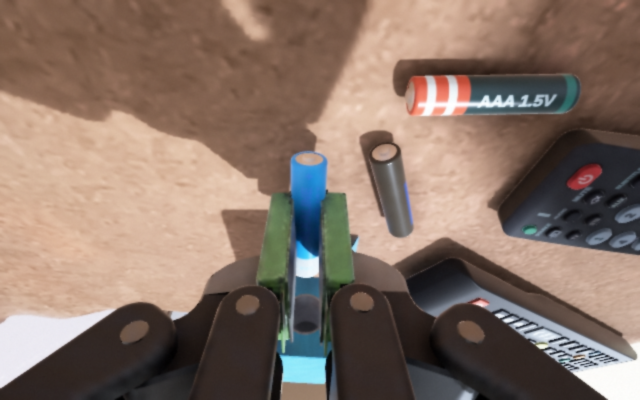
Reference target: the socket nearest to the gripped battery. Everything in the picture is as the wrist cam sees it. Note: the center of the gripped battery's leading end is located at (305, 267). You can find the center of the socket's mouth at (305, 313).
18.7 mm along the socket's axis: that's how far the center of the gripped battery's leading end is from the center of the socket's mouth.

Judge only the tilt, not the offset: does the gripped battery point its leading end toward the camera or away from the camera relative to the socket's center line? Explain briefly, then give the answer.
If it were straight, the gripped battery would be seen about 30° from end-on
It's seen about 44° from end-on
Its tail end leans 44 - 30 = 14° away from the camera, so its leading end points toward the camera
So: toward

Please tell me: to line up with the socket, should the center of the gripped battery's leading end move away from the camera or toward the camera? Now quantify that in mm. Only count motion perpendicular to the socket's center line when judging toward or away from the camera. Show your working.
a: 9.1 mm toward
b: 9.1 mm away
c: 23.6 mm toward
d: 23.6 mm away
Leading end at (305, 267), socket at (305, 313)
Gap along the axis ≈ 18.7 mm
Pushed straight in, it lands at (306, 291)
Its miss has a component of 22.3 px away from the camera
Scale that way ≈ 2.46 px/mm
Offset = 22.3 / 2.46 = 9.1 mm
So: a

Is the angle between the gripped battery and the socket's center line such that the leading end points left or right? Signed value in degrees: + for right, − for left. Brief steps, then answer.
Leading end at (305, 267)
30 mm back along its center line: (308, 197)
If it were straight, that would be at (305, 214)
The difference has a component of 2.9 px right
At about 3.4 px/mm, that's 2.9 / 3.4 = 0.9 mm
Its tail end leans asin(0.9 / 30) = 2° that way, so its leading end points left
So: -2

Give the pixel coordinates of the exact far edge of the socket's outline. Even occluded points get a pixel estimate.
(305, 295)

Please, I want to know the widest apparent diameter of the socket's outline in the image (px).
37 px

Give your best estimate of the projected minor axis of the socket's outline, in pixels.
36 px

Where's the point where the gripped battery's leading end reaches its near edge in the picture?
(306, 278)

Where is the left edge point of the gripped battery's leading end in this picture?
(291, 267)

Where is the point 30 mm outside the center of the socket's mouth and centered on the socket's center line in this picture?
(304, 274)

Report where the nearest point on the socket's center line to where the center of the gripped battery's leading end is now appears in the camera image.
(305, 291)

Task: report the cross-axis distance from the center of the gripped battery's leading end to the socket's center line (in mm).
9.1 mm
